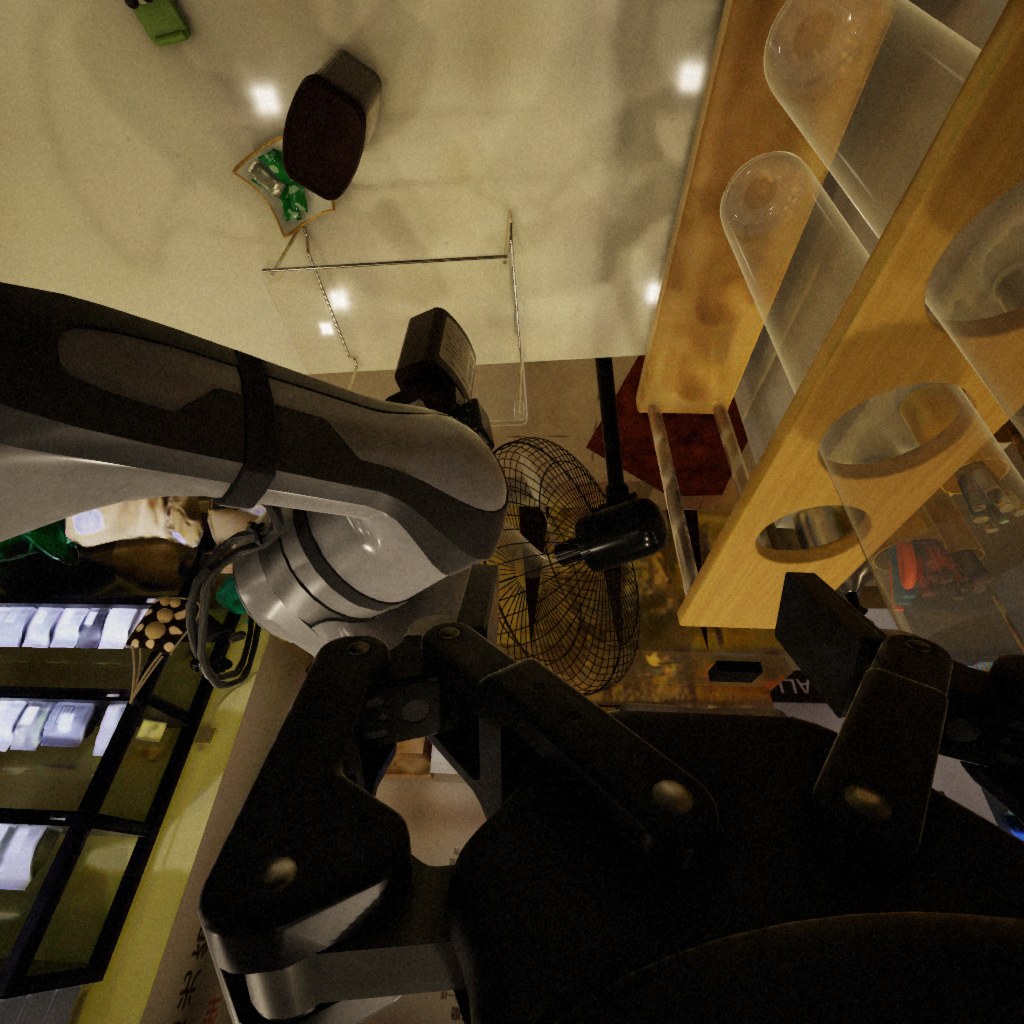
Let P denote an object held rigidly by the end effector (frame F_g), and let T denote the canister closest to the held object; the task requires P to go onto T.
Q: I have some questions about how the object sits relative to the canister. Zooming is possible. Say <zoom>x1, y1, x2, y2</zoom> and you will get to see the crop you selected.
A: <zoom>330, 320, 500, 490</zoom>
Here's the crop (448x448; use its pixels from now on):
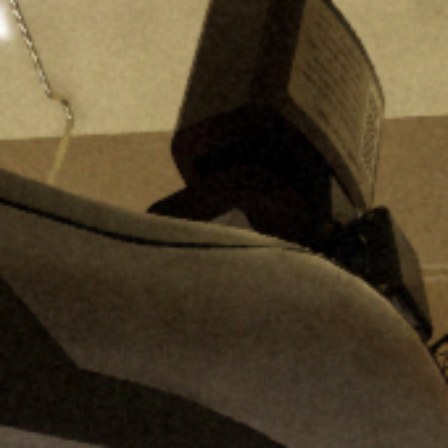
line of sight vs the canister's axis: 42 degrees
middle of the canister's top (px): (272, 197)

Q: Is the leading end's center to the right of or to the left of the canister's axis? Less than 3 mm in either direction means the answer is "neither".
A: neither
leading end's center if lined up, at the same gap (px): (258, 267)
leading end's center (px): (258, 266)

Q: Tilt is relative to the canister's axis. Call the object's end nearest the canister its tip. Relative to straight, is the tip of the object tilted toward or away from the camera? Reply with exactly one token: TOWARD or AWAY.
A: AWAY

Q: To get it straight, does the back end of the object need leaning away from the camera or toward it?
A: Away from the camera
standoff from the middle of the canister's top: 0.043 m
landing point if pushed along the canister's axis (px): (271, 196)
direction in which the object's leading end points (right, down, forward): [-0.15, -0.77, 0.62]
